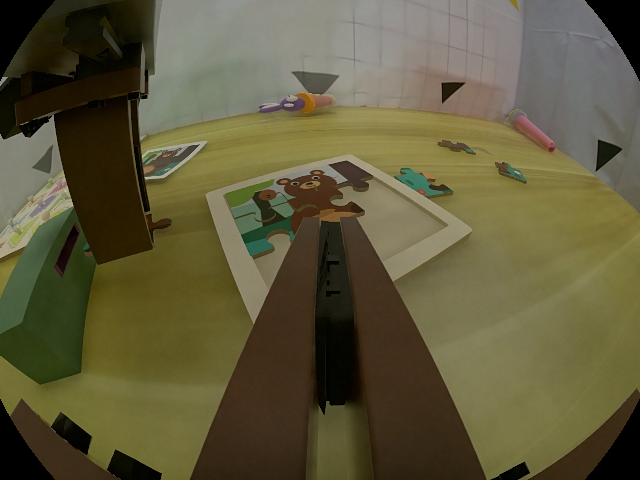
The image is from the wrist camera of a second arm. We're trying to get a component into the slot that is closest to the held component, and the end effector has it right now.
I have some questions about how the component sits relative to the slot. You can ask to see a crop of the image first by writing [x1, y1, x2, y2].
[10, 180, 190, 360]
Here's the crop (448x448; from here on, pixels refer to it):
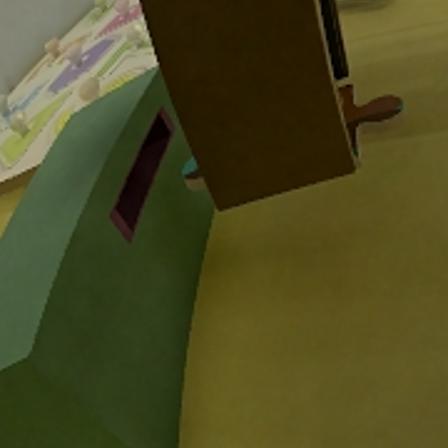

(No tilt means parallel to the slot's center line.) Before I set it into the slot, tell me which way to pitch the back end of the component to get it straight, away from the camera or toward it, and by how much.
Toward the camera by 8.5°

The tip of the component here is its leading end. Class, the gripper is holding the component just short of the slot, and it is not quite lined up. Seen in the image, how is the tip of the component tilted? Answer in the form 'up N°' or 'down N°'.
up 5.9°

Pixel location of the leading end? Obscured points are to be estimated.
(184, 175)

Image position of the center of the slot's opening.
(145, 167)

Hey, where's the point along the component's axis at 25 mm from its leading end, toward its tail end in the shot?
(290, 141)

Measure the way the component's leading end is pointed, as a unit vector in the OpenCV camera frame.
[-0.81, 0.26, -0.52]

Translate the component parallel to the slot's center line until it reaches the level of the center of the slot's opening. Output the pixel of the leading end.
(156, 189)

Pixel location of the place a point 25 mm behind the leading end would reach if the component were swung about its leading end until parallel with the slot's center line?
(281, 131)
